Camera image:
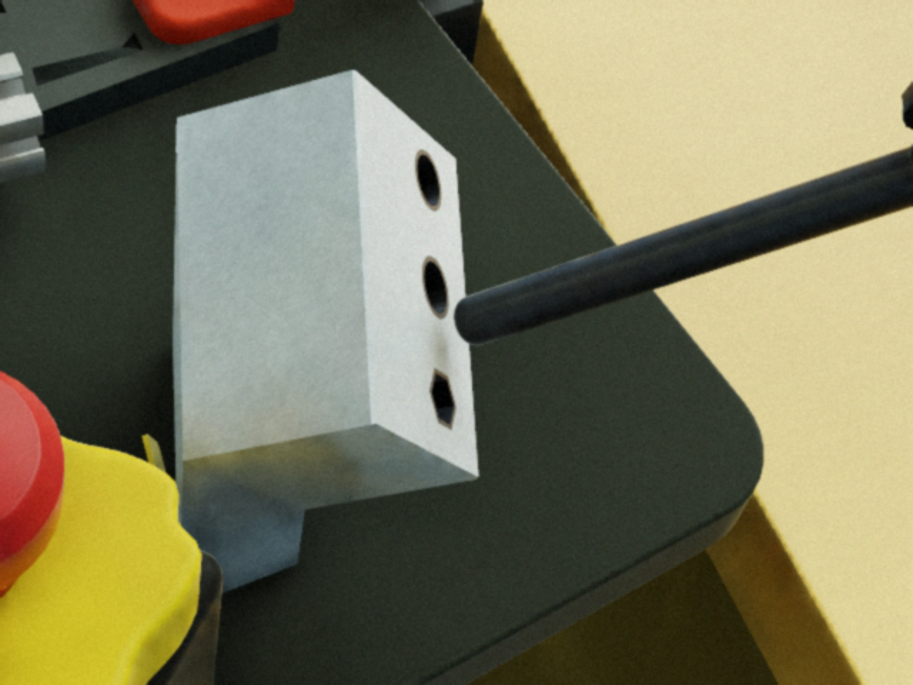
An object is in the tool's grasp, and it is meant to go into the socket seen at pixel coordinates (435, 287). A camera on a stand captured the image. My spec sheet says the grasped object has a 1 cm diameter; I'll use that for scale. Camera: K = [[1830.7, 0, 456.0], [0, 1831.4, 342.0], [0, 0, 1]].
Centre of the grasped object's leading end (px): [462, 324]
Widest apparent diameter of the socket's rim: 54 px
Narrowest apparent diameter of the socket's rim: 20 px
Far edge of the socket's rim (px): [445, 285]
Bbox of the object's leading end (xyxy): [448, 302, 474, 347]
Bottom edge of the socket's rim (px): [441, 313]
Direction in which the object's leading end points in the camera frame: [-0.83, 0.27, 0.50]

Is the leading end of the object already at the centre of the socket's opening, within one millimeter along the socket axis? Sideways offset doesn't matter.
No
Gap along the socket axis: 4.9 mm
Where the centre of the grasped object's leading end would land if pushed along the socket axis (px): [439, 329]

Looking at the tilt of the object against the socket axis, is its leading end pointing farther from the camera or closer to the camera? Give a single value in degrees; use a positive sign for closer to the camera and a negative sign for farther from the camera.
-8

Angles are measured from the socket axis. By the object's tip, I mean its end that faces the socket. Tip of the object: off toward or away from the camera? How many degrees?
Away, 8°

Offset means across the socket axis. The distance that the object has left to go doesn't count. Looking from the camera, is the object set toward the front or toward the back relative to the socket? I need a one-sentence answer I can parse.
It is set toward the front.

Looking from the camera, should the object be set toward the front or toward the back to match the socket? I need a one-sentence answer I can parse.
It should be set toward the back.

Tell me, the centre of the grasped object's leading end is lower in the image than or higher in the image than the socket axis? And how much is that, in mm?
8.3 mm lower

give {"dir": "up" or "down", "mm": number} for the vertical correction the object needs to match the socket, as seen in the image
{"dir": "up", "mm": 8.3}

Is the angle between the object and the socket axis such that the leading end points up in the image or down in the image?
Down

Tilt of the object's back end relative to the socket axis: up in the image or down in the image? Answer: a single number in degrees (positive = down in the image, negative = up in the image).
-6
